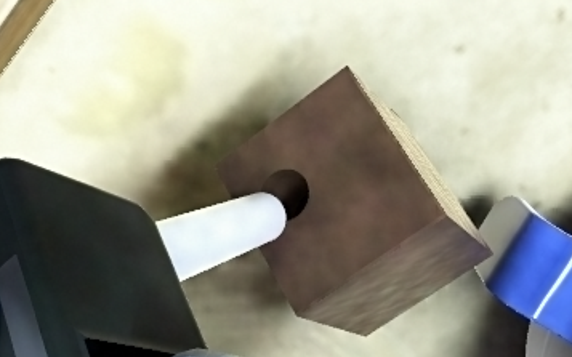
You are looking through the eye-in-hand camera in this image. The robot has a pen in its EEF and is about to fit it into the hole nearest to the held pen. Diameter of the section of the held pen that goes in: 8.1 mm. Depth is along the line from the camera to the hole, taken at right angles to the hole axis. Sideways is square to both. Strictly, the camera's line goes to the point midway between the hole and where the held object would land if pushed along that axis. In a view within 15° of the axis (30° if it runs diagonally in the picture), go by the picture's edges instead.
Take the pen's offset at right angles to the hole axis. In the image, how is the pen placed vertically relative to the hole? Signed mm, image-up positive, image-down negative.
-4.6 mm
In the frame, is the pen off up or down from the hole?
down
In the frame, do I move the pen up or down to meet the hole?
up
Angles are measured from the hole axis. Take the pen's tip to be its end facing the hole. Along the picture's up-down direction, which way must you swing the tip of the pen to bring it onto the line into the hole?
Downward
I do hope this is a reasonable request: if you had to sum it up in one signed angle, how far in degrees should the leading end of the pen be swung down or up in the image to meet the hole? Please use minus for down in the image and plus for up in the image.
-14°
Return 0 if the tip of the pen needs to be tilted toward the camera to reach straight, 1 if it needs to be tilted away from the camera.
0
